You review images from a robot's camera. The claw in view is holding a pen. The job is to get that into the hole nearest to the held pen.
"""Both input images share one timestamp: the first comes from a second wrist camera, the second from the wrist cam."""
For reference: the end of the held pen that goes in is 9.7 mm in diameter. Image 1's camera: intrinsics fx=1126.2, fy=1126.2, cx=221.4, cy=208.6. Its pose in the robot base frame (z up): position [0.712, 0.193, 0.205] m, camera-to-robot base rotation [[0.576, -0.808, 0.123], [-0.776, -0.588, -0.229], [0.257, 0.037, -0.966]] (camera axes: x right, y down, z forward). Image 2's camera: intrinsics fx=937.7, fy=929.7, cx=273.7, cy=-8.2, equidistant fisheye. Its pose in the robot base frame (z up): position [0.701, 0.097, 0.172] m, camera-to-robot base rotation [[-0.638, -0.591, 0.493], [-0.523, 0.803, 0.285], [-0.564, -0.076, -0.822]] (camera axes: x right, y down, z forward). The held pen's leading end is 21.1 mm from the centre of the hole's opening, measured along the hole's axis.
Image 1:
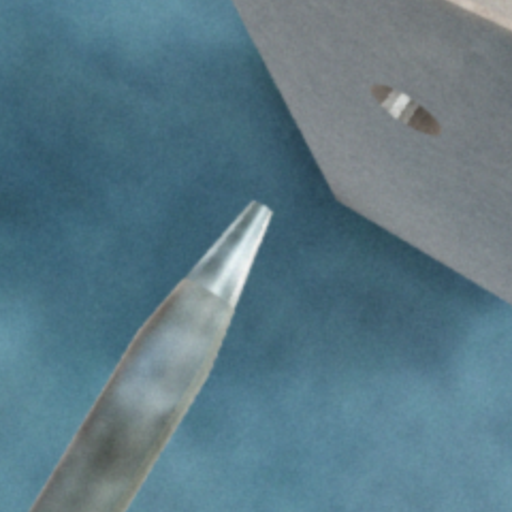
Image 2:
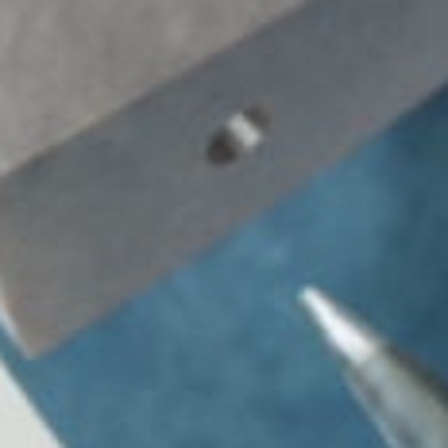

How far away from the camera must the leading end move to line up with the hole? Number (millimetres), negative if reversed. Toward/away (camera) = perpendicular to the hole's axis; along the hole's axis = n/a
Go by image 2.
-3
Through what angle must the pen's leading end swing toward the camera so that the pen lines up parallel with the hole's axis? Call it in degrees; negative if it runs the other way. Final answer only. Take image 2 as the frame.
6
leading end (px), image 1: [262, 207]
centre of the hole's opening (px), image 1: [405, 110]
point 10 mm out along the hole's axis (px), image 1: [361, 174]
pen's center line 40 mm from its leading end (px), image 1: [84, 499]
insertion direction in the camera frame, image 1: [0.58, -0.81, 0.12]
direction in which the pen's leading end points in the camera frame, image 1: [0.51, -0.84, 0.19]
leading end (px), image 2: [306, 294]
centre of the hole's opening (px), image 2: [237, 137]
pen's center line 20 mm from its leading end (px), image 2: [413, 407]
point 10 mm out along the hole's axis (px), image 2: [287, 188]
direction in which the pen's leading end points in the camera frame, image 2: [-0.61, -0.54, 0.57]
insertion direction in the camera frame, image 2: [-0.64, -0.59, 0.49]
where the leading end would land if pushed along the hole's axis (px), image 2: [203, 182]
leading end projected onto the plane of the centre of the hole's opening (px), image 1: [359, 69]
